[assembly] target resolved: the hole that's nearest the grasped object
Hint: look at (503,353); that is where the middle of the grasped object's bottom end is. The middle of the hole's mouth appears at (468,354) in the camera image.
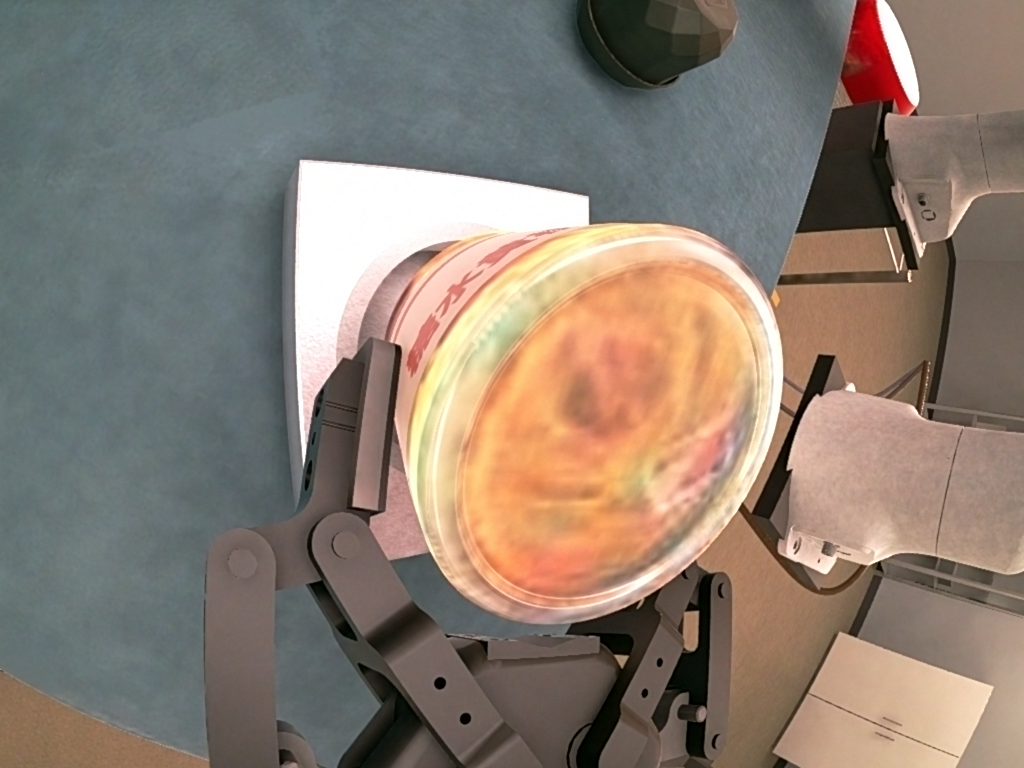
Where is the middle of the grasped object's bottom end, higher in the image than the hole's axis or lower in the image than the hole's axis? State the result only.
higher

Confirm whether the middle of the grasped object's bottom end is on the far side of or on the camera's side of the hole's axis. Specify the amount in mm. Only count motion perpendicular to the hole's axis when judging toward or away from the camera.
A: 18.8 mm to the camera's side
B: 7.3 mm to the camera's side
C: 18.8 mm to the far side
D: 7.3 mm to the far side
B

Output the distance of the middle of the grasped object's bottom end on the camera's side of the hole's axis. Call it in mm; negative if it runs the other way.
+7.3

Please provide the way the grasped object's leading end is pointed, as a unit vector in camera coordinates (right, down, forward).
[-0.41, -0.34, 0.85]

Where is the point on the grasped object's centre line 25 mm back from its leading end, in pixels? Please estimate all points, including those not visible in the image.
(541,381)

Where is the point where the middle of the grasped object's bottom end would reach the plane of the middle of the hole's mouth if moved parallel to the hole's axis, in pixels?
(450,348)

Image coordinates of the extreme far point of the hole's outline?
(558,363)

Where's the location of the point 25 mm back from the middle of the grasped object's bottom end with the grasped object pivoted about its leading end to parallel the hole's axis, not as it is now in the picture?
(553,358)

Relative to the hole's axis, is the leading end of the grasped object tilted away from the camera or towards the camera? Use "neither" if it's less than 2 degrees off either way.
away

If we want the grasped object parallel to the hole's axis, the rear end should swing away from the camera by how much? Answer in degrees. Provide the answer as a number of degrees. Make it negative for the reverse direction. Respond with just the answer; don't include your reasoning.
+5.5

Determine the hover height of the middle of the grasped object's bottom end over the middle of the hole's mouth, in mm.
36.8

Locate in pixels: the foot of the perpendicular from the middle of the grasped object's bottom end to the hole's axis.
(523,360)

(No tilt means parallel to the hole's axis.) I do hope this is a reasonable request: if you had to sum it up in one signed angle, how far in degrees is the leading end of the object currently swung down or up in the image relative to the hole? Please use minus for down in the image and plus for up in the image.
+14.4°

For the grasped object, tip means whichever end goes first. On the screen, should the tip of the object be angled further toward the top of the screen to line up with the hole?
No
